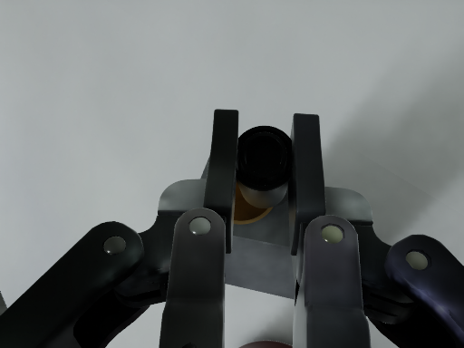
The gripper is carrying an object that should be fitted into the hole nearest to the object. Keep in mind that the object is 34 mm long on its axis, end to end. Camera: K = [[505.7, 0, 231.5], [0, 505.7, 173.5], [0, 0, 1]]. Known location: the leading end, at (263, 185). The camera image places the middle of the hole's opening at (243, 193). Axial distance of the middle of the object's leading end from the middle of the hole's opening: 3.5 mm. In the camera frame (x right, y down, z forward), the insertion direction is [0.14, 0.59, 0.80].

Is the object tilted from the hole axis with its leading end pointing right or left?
left
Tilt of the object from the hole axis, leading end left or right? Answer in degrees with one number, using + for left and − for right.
2
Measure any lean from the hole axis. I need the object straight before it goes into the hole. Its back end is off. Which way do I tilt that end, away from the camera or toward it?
Away from the camera.
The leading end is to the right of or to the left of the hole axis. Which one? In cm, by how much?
right, 0.75 cm
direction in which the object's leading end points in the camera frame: [0.06, 0.29, 0.96]
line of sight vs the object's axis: 15°
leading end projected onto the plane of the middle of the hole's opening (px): (264, 191)
